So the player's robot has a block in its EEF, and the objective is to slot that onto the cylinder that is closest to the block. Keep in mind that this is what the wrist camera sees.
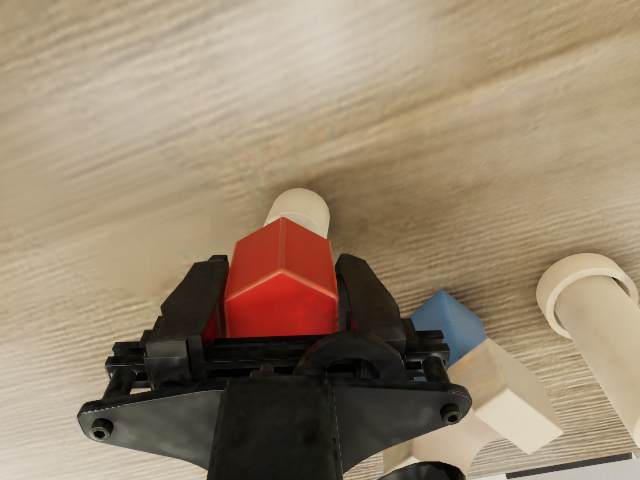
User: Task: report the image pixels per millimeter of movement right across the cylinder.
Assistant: 2.3
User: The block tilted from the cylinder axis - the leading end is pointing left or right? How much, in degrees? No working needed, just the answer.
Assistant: Left, 8 degrees
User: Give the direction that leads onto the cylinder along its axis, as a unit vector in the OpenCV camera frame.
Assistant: [0.08, -0.44, 0.89]
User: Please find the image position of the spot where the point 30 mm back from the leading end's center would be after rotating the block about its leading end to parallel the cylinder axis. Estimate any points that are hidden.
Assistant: x=271, y=305
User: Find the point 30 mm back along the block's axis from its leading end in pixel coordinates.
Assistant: x=283, y=308
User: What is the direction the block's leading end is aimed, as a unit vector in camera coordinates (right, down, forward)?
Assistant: [-0.06, -0.47, 0.88]
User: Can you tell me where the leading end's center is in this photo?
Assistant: x=283, y=264
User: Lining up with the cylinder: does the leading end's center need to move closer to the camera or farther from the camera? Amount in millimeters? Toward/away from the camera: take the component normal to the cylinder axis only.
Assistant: Closer, 4.2 mm
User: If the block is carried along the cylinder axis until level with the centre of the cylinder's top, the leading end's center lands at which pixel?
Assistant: x=288, y=250
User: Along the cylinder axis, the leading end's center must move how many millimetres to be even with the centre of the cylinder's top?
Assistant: 12.1 mm
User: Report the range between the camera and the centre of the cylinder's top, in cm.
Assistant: 20.6 cm
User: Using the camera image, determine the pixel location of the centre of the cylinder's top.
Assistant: x=292, y=243
